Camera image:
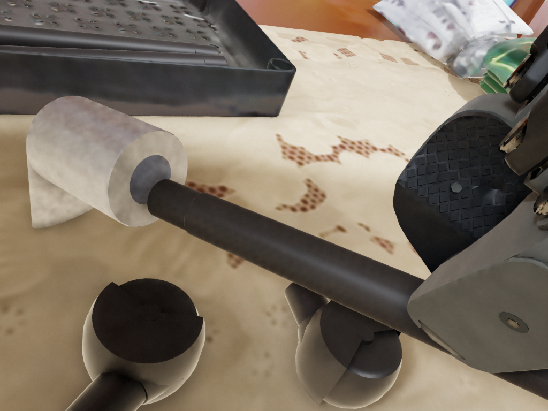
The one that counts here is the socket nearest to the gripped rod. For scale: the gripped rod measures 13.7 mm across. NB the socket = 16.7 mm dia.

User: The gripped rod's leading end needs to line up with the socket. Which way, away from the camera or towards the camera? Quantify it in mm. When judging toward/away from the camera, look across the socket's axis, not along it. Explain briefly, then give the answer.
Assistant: Leading end at [160, 197], socket at [151, 180]
Gap along the axis ≈ 2.2 mm
Pushed straight in, it lands at [156, 194]
Its miss has a component of 11.4 px away from the camera
Scale that way ≈ 2.16 px/mm
Offset = 11.4 / 2.16 = 5.3 mm
=> 5.3 mm towards
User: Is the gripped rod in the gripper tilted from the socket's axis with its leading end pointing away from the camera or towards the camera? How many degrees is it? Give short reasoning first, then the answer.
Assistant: If it were straight, the gripped rod would be seen about 49° from end-on
It's seen about 50° from end-on
Its rear end leans 50 - 49 = 1° away from the camera, so its leading end points towards the camera
=> 1° towards
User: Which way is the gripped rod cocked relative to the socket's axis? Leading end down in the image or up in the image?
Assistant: down
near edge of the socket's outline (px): [133, 171]
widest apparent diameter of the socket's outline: 53 px
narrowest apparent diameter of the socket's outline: 37 px
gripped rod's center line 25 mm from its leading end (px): [221, 223]
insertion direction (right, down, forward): [-0.81, -0.36, 0.47]
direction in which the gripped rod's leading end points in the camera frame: [-0.84, -0.32, 0.45]
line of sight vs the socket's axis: 47°
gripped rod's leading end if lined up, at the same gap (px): [155, 182]
